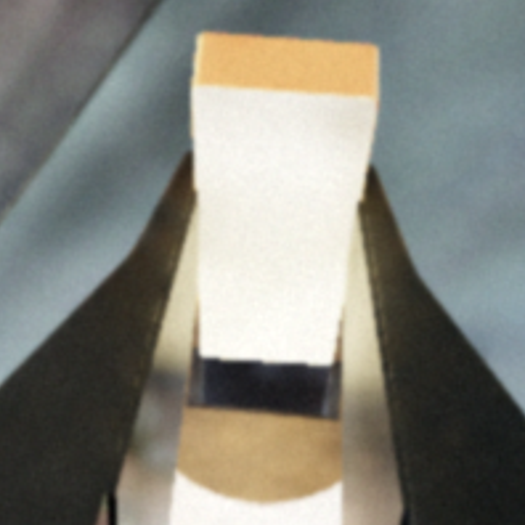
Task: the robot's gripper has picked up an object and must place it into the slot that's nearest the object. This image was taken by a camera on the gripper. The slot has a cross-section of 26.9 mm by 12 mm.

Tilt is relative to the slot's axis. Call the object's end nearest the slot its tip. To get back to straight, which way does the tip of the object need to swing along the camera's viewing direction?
Toward the camera
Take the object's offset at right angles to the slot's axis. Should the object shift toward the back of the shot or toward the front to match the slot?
Toward the back
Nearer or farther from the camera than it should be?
nearer
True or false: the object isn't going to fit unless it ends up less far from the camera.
False
